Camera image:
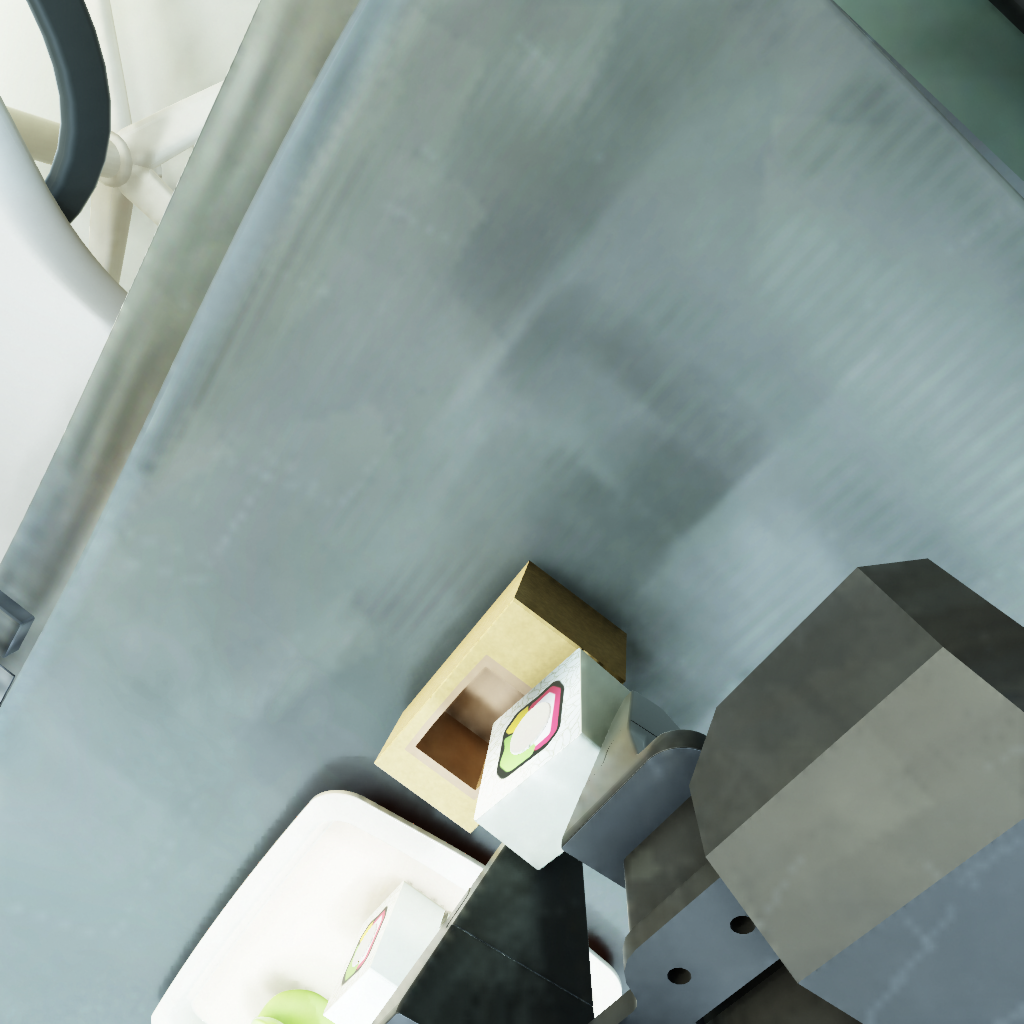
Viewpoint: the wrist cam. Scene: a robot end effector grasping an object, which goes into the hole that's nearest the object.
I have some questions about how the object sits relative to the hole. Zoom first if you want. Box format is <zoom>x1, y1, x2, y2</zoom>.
<zoom>410, 450, 870, 910</zoom>
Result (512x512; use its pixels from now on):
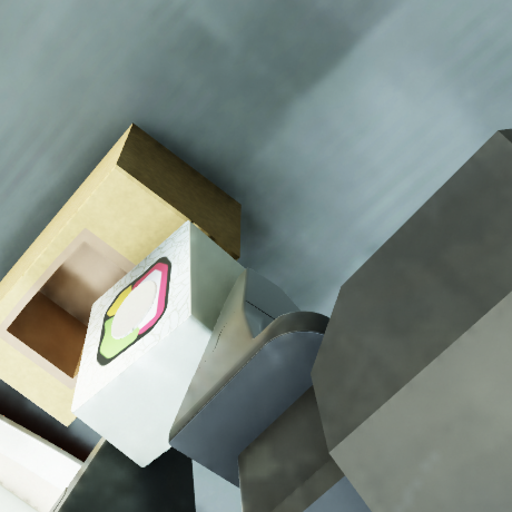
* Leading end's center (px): (168, 287)
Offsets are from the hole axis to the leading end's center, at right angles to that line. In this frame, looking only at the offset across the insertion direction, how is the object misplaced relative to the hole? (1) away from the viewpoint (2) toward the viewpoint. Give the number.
2
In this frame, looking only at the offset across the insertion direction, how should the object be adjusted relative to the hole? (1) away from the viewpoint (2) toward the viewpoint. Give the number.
1
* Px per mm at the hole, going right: 3.5
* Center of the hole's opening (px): (77, 312)
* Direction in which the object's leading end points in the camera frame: [0.10, -0.32, 0.94]
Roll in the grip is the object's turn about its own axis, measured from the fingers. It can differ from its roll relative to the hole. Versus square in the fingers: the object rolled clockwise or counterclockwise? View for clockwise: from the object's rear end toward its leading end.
Clockwise
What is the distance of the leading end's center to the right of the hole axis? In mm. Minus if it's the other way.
22
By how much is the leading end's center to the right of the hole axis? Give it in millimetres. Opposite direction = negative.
22
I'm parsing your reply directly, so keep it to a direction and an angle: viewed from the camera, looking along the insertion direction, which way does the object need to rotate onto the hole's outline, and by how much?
counterclockwise 6°
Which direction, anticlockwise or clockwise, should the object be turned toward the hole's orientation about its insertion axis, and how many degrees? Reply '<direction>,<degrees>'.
anticlockwise,6
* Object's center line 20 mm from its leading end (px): (166, 340)
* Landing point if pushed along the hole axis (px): (170, 279)
